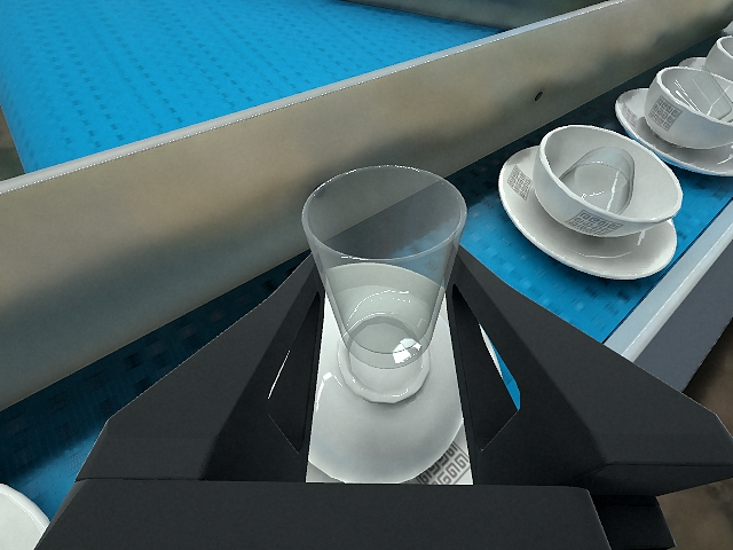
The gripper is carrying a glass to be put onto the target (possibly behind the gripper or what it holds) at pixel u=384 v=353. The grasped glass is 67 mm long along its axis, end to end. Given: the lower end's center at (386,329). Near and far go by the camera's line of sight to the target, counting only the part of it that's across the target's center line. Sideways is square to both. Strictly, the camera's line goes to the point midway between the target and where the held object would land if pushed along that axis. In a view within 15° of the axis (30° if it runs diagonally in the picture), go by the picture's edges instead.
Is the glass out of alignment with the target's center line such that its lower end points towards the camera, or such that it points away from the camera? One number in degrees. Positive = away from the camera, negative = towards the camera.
-8
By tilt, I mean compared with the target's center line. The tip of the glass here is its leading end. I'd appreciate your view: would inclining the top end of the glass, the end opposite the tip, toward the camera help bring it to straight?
Yes
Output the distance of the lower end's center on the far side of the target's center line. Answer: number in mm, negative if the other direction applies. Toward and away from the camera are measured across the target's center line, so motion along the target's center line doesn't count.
+5
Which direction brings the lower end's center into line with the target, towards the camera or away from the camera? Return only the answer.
Towards
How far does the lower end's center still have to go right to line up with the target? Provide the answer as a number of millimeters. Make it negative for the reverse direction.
+4
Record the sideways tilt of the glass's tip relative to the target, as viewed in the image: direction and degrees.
Right, 13°
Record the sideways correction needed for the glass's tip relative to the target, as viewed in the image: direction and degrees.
Left, 13°
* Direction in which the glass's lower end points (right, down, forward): [0.06, 0.68, 0.73]
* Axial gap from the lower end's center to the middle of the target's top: 16 mm
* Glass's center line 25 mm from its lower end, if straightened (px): (396,306)
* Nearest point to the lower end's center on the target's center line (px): (389,343)
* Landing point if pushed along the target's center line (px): (381,340)
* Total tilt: 15°
